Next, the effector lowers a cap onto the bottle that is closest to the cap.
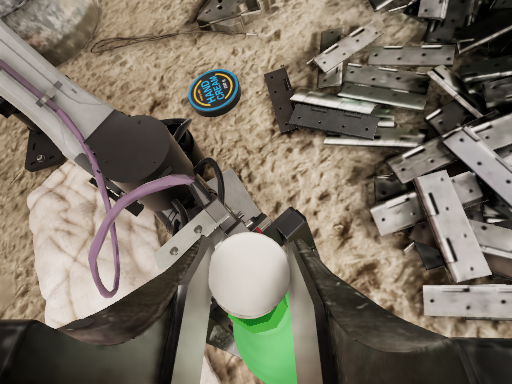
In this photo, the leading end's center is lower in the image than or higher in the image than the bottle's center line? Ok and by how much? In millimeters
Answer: higher, 6.0 mm

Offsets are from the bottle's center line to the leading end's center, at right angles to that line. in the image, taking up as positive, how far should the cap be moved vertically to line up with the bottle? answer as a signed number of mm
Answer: -6.0 mm

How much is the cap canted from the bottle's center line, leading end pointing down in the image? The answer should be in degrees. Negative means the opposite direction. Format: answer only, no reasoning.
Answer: -4.3

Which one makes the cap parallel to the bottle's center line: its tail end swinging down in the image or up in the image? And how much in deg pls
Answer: up, 4.3 deg

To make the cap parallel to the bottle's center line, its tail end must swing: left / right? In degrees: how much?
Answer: left, 15.8 deg

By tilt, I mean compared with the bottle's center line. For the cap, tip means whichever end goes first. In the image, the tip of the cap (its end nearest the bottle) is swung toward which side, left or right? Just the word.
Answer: left
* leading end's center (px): [248, 278]
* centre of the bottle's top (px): [253, 298]
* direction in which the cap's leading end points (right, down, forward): [-0.04, 0.37, 0.93]
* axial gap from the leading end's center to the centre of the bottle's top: 8.1 mm
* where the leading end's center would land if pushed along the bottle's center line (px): [253, 283]
